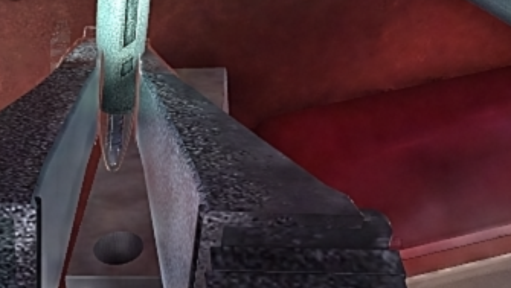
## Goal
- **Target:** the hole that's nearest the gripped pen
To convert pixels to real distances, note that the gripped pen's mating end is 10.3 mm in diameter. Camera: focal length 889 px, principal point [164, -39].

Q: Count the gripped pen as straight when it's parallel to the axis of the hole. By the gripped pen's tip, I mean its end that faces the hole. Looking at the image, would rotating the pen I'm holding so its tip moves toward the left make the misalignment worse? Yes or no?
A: Yes
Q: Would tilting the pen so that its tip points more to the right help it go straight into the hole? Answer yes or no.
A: yes
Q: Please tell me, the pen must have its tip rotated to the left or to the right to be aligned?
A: To the right.
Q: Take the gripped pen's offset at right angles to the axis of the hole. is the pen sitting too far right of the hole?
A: yes
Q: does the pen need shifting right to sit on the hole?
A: no
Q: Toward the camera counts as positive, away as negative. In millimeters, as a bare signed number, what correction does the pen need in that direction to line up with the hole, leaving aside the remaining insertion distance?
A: 2.5
